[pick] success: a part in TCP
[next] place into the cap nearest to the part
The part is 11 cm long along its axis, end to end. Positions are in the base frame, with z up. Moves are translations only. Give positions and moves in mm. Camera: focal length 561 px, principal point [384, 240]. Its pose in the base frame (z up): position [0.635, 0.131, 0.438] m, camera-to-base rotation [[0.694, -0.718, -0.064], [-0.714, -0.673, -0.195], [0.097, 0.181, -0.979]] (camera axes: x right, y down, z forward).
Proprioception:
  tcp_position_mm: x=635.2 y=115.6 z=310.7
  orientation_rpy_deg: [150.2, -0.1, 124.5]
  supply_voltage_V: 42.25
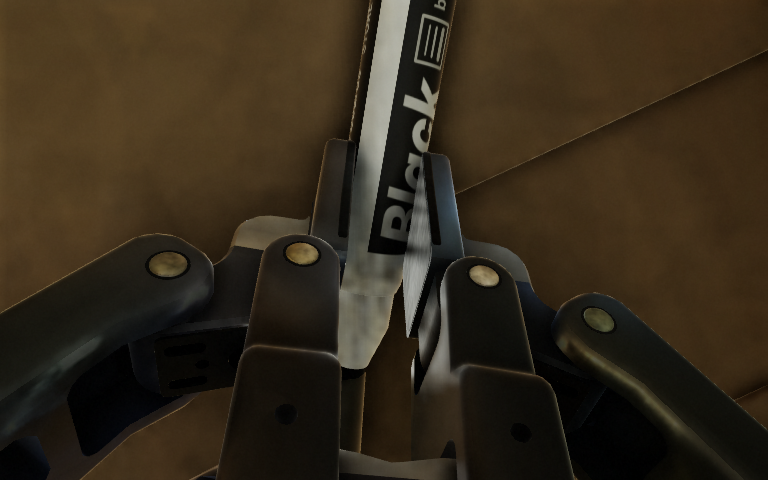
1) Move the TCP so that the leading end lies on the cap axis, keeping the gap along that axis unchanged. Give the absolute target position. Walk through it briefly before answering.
Now at x=635.2 y=115.6 z=310.7
Move by x=-2.0 y=2.8 z=-3.1
x: 635.2 - 2.0 = 633.2
y: 115.6 + 2.8 = 118.4
z: 310.7 - 3.1 = 307.6
So: x=633.2 y=118.4 z=307.6
